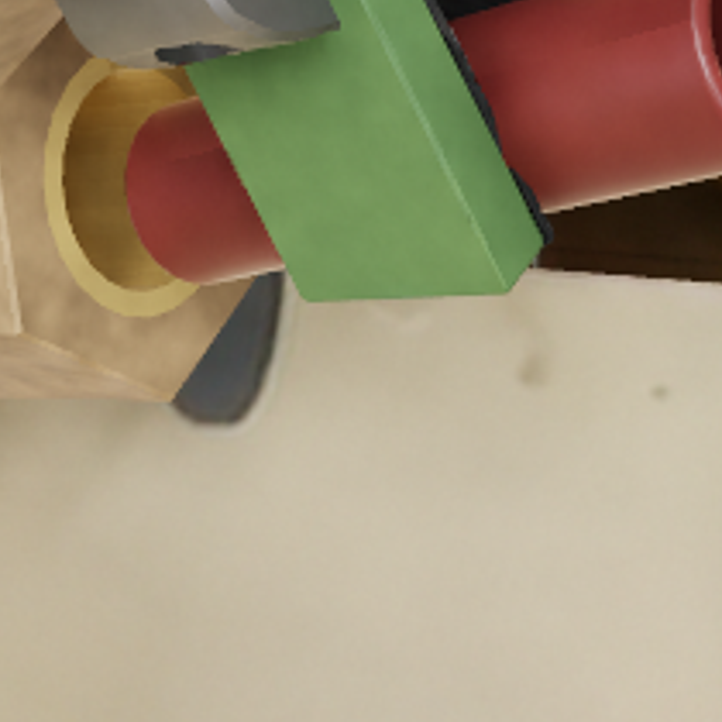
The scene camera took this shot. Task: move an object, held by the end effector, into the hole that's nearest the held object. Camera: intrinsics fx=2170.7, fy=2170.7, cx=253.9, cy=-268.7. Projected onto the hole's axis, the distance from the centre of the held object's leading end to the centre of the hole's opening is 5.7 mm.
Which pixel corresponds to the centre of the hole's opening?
(141, 178)
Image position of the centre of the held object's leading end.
(188, 193)
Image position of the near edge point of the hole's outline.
(61, 183)
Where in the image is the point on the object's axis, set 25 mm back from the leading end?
(377, 145)
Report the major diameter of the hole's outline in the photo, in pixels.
225
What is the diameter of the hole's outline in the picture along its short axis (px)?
153
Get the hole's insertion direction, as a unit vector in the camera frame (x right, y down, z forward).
[-0.75, 0.18, 0.63]
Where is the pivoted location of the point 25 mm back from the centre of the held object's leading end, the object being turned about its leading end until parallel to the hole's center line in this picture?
(393, 180)
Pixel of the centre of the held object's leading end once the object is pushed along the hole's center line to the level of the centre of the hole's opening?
(146, 196)
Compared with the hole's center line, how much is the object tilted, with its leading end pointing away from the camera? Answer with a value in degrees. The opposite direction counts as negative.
3.7
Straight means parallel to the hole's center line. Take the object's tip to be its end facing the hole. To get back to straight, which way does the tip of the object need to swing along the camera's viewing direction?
Toward the camera
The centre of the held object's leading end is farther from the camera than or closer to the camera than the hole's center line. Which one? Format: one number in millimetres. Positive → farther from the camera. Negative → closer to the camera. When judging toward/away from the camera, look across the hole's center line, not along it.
0.5
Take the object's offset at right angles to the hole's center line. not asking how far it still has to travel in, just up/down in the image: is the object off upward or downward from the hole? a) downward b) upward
a
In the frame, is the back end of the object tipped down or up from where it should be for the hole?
up
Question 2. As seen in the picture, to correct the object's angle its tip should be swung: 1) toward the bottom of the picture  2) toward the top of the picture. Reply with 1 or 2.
2
